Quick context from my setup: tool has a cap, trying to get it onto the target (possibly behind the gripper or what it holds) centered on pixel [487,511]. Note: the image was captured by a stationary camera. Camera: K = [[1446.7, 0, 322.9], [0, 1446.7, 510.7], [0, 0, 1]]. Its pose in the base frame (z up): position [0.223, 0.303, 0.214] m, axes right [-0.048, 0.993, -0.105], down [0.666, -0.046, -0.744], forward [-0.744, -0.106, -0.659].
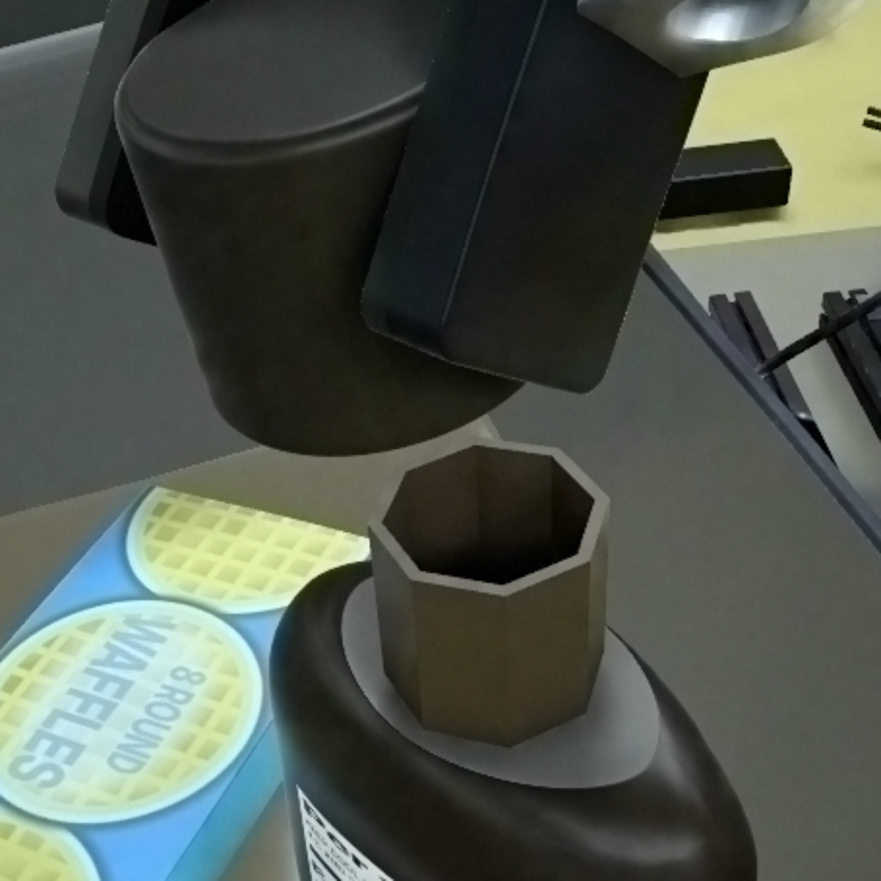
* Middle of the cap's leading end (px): (383, 337)
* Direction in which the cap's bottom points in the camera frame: [0.25, 0.71, 0.66]
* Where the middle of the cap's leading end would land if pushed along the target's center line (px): (408, 609)
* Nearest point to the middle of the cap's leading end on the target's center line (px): (477, 243)
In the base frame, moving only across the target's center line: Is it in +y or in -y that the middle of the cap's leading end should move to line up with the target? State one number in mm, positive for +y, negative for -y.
+8
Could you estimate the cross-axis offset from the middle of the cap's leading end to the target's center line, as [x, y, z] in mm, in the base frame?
[-13.8, 8.2, 0.0]
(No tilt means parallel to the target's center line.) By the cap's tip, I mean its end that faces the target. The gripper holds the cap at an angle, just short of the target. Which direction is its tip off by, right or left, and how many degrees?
Right, 8 degrees
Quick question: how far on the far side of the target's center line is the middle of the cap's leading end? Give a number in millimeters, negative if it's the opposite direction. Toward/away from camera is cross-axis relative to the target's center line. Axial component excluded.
-14
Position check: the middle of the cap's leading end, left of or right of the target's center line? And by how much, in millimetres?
Left, 9 mm
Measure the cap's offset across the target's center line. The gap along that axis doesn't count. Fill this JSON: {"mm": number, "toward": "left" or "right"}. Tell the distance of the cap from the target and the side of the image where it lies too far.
{"mm": 9, "toward": "left"}
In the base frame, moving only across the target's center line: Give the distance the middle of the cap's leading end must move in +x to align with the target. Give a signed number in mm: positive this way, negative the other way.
-14
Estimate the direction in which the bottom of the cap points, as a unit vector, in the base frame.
[-0.02, 0.14, -0.99]
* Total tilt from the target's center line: 8°
